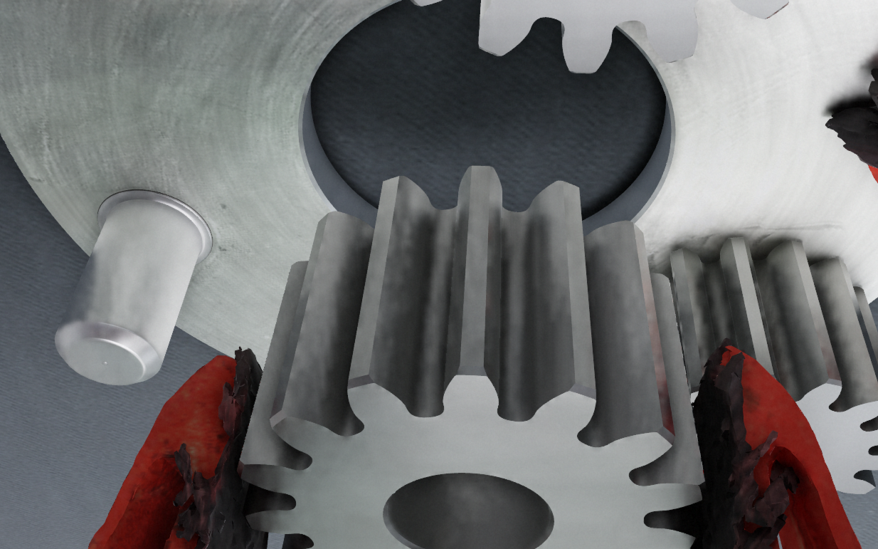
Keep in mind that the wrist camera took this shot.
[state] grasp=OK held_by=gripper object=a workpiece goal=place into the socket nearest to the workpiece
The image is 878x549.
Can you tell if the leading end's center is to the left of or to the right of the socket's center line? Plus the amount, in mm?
0 mm
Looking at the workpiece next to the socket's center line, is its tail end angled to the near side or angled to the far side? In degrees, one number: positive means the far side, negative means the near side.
-5
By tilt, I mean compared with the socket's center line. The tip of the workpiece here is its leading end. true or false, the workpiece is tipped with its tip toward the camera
false
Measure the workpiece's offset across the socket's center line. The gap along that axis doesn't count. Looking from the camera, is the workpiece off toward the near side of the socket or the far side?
Near side
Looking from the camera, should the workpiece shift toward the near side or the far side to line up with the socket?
Far side
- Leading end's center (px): [477, 316]
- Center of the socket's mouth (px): [484, 153]
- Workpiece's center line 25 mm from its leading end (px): [468, 514]
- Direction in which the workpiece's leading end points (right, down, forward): [0.06, -0.70, 0.71]
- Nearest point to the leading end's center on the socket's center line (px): [475, 334]
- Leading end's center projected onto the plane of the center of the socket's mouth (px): [485, 135]
